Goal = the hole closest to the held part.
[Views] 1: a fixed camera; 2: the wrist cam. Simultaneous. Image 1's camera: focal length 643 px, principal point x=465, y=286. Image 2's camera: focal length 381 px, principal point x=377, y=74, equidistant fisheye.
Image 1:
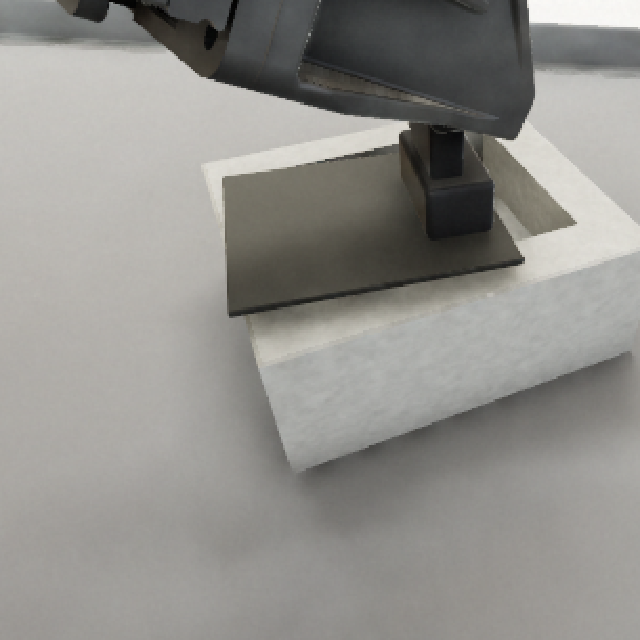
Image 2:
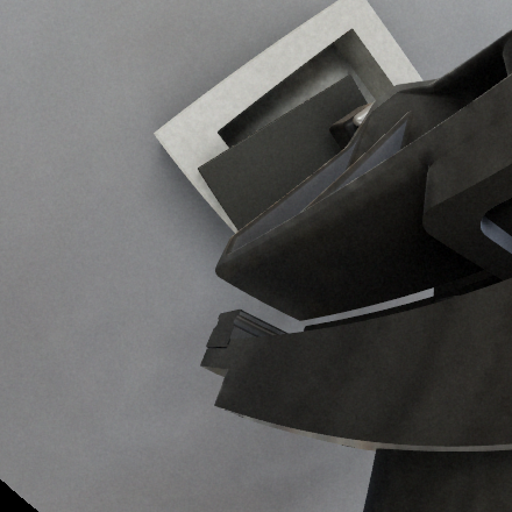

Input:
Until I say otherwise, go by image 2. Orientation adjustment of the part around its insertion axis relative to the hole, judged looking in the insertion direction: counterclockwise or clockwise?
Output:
counterclockwise

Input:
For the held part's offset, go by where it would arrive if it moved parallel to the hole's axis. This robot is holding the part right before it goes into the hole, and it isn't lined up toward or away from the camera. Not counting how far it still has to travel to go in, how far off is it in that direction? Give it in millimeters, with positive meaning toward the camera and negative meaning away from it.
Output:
+8.7 mm

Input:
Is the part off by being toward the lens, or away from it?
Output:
Toward the lens, 8.7 mm.
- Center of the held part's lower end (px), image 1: x=362, y=220
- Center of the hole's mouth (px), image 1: x=416, y=196
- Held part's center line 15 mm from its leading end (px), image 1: x=357, y=171
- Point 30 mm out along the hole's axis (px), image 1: x=411, y=100
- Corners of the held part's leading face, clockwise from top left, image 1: x=223, y=181, x=457, y=149, x=524, y=264, x=229, y=318
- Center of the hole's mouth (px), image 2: x=336, y=136
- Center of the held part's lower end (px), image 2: x=319, y=185
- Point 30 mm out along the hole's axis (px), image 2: x=373, y=130
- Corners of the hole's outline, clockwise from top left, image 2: x=216, y=131, x=352, y=27, x=430, y=137, x=321, y=253
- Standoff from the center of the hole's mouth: 3.2 mm
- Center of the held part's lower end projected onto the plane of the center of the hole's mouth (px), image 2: x=316, y=184
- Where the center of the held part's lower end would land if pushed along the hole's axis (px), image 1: x=363, y=229
